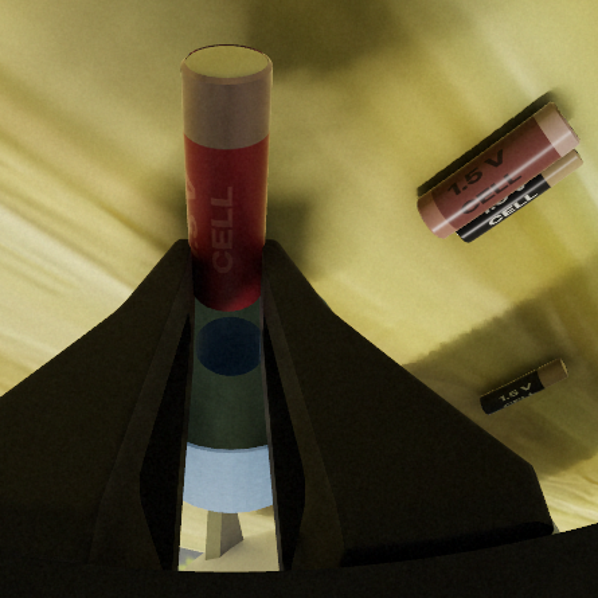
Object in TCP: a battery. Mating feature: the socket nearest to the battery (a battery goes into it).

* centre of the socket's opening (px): (230,345)
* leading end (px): (227,291)
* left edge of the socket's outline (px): (194,345)
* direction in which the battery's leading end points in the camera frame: [-0.04, 0.84, 0.55]
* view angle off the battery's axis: 44 degrees
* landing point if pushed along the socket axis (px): (227,352)
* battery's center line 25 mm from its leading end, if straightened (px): (227,201)
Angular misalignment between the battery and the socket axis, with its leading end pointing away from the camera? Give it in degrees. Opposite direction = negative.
-6
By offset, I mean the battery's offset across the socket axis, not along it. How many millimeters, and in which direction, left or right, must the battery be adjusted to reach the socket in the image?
0.7 mm, right
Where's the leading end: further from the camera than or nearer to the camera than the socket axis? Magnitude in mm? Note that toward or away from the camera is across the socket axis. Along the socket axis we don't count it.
2.1 mm nearer
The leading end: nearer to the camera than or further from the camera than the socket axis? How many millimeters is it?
2.1 mm nearer
